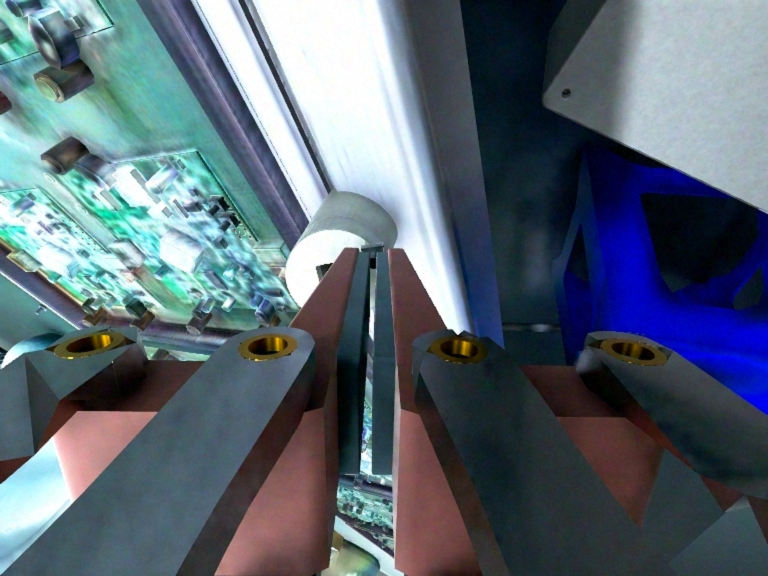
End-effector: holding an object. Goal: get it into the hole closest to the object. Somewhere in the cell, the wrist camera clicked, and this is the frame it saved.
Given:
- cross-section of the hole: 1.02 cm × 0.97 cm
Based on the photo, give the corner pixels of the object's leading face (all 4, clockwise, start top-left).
(361, 245), (383, 241), (386, 259), (364, 262)
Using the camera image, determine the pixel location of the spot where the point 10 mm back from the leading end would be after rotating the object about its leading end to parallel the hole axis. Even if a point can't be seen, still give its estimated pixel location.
(373, 263)
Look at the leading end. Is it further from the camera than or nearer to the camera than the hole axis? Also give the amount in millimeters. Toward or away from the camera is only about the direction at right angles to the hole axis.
nearer, 10.6 mm
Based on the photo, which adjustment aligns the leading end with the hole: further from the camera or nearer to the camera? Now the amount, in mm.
further, 10.6 mm
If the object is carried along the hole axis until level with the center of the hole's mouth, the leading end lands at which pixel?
(374, 251)
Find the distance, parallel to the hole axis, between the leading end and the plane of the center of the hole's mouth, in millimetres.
1.1 mm
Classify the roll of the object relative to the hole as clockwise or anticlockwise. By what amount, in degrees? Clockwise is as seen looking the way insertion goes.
clockwise, 1°
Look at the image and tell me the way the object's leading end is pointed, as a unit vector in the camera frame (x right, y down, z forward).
[-0.01, -0.36, 0.93]
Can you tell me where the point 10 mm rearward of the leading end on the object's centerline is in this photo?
(373, 262)
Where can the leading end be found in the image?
(374, 252)
